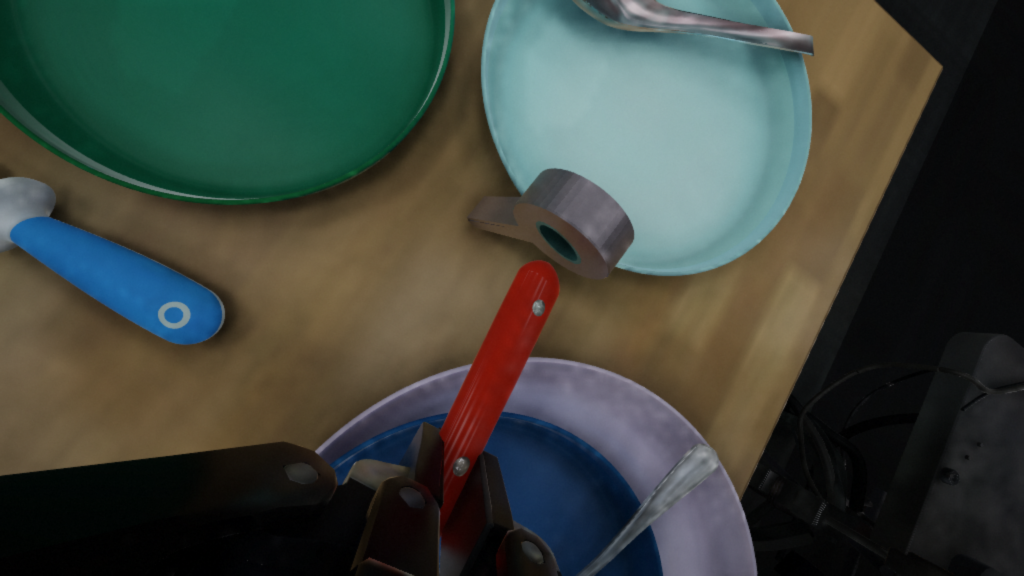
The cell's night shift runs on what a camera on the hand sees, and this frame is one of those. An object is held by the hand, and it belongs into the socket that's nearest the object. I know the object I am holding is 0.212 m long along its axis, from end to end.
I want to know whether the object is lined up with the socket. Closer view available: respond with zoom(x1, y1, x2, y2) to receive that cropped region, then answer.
zoom(350, 160, 670, 480)
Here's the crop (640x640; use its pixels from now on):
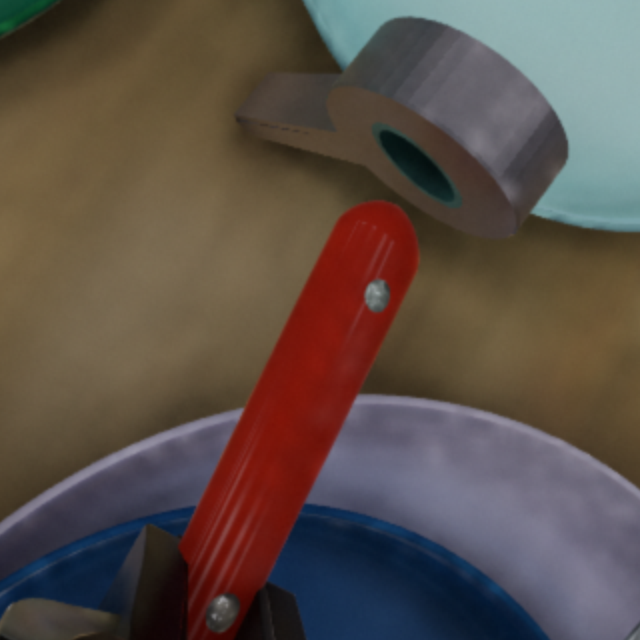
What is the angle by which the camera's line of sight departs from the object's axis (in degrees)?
68 degrees
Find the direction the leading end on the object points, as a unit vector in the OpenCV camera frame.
[0.45, -0.85, 0.28]
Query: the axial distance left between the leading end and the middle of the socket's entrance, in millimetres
8 mm
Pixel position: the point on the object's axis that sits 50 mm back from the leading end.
(257, 481)
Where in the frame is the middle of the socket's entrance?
(417, 167)
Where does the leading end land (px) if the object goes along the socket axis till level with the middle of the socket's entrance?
(424, 171)
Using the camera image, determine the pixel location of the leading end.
(397, 206)
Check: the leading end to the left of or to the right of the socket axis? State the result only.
right
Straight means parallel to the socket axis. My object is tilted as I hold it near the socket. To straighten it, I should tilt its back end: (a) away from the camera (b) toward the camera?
a
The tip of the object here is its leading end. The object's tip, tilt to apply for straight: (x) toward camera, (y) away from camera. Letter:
x
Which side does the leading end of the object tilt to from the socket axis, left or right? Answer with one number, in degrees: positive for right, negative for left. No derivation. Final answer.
-10
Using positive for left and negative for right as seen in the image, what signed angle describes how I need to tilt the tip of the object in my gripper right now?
-10°
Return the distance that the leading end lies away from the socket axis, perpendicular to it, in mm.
2 mm
